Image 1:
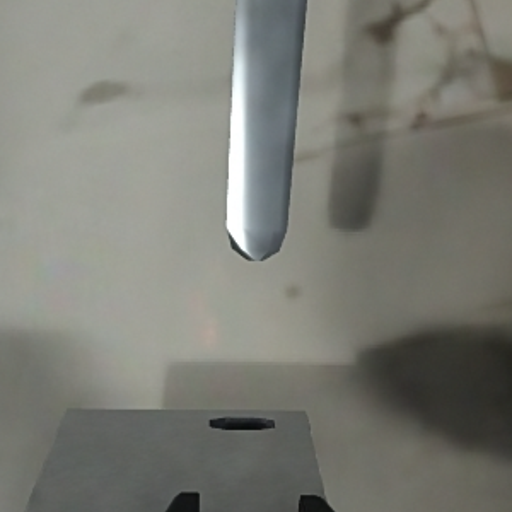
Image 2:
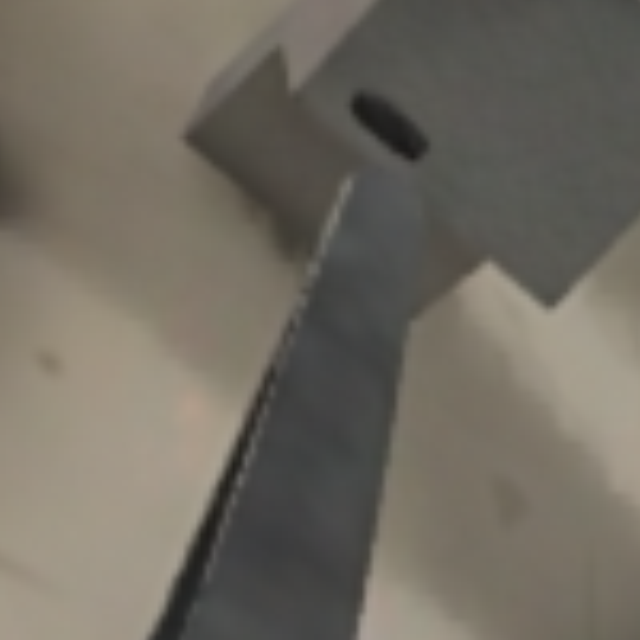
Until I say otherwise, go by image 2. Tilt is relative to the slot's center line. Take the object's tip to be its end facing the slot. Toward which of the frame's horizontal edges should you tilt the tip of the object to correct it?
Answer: Toward the bottom edge
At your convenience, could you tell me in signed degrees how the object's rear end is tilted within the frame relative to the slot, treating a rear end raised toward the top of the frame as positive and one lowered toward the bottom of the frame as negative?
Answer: -7°
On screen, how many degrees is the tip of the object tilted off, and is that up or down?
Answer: 7°, up
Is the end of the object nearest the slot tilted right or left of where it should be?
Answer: right
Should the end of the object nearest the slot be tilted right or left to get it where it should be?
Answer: left
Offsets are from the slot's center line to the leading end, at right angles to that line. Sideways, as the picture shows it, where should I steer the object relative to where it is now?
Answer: Further right
